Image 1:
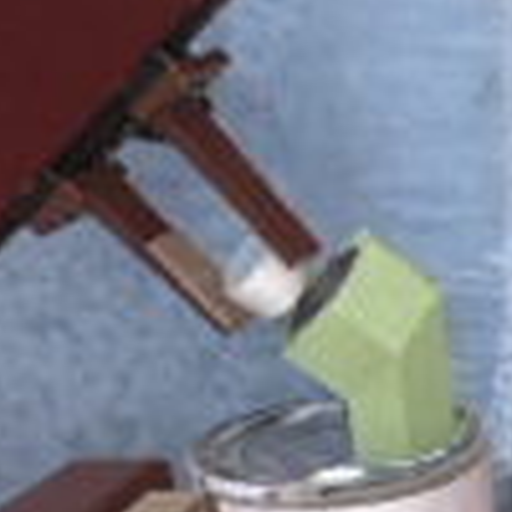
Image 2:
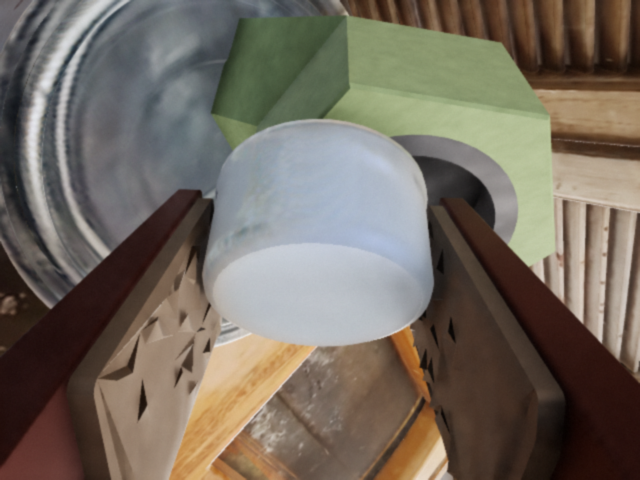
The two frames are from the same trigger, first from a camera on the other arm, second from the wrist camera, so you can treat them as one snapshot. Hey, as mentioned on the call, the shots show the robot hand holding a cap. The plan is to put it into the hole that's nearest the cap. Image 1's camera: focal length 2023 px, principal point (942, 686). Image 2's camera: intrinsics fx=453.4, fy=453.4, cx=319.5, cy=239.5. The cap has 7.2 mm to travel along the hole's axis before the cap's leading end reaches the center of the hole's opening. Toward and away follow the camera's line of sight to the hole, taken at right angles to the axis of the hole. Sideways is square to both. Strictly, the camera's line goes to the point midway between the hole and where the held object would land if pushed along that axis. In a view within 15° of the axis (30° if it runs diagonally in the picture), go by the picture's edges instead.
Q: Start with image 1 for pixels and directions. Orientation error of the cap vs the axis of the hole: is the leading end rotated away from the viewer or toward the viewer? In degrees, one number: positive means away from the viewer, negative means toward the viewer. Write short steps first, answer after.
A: If it were straight, the cap would be seen about 79° from end-on
It's seen about 71° from end-on
Its tail end leans 79 - 71 = 8° toward the viewer, so its leading end points away from the viewer
So: 8
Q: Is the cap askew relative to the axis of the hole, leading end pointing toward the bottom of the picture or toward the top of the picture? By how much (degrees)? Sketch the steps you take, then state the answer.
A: Leading end at (287, 286)
10 mm back along its center line: (263, 271)
If it were straight, that would be at (264, 268)
The difference has a component of 2.1 px toward the bottom of the picture
At about 2.74 px/mm, that's 2.1 / 2.74 = 0.8 mm
Its tail end leans asin(0.8 / 10) = 5° that way, so its leading end points toward the top of the picture
So: 5 degrees up
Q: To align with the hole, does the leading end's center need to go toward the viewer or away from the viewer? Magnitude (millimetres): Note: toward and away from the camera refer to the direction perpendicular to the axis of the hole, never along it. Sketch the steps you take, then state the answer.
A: Image 1: leading end at (287, 286), hole at (323, 289)
Image 2: leading end at (321, 202), hole at (401, 231)
Let g be the gap along the axis, d the offset away from image 1's camera, and s the offset downward in image 1
s ≈ 7.0 mm
In image 1 it looks 10.7 mm out along the axis: 0.98 g + 0.21 d = 10.7
In image 2 it looks -6.2 mm out along the axis: 0.69 g - 0.7 d + 0.18 s = -6.2
Solving: g = 7.1 mm, d = 17.7 mm
So: 17.7 mm toward
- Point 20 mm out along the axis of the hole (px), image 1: (277, 254)
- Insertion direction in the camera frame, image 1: [0.67, 0.53, 0.53]
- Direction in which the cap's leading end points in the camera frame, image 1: [0.64, 0.42, 0.64]
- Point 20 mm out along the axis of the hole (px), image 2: (414, 323)
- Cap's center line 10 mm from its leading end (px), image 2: (319, 256)
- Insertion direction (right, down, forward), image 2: [0.03, -0.70, 0.72]
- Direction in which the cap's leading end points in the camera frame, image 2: [0.03, -0.80, 0.60]
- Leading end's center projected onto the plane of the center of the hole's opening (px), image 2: (322, 174)
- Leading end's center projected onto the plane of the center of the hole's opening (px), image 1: (303, 298)
